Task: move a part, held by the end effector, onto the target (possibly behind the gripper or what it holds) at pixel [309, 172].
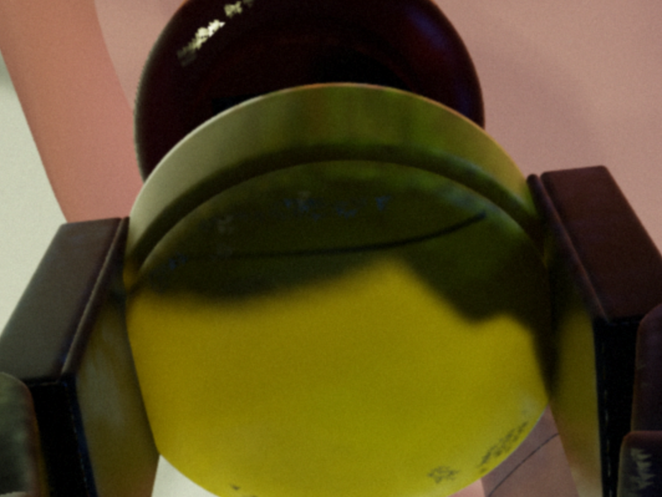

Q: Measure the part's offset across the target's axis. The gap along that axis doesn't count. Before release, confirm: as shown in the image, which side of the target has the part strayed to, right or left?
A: Right
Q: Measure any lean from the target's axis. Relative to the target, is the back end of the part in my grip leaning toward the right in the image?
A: Yes
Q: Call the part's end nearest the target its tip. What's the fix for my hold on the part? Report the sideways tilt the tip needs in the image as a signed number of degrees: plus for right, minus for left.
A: 3°
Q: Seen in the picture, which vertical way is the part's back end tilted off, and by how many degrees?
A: Down, 19°
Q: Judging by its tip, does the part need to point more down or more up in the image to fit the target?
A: down
